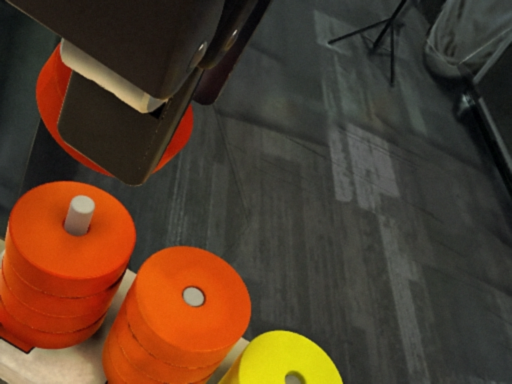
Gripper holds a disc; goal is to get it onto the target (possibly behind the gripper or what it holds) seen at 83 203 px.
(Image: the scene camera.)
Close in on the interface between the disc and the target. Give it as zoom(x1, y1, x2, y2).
zoom(0, 0, 270, 270)
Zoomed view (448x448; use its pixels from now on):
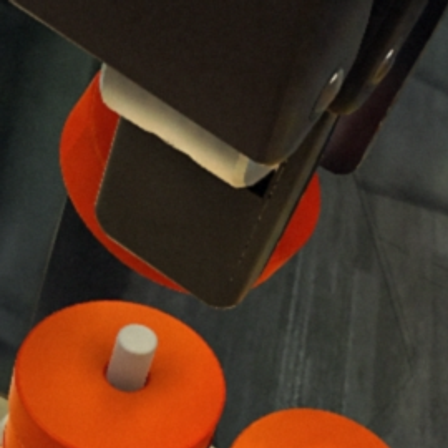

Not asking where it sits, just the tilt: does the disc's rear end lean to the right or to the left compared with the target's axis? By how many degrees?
Right, 16°

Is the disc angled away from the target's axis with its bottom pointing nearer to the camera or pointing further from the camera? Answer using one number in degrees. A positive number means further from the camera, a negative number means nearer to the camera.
8

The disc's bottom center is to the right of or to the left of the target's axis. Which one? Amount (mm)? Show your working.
Bottom at [181, 188], target at [138, 337]
Gap along the axis ≈ 34.9 mm
Pushed straight on, it lands at [134, 336]
Its miss has a component of 3.8 px to the left
Scale that way ≈ 6.0 px/mm
Offset = 3.8 / 6.0 = 0.6 mm
Answer: Left, 0.6 mm
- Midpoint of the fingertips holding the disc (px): [239, 194]
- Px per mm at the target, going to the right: 6.0
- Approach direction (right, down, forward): [-0.39, 0.65, 0.65]
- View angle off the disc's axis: 45°
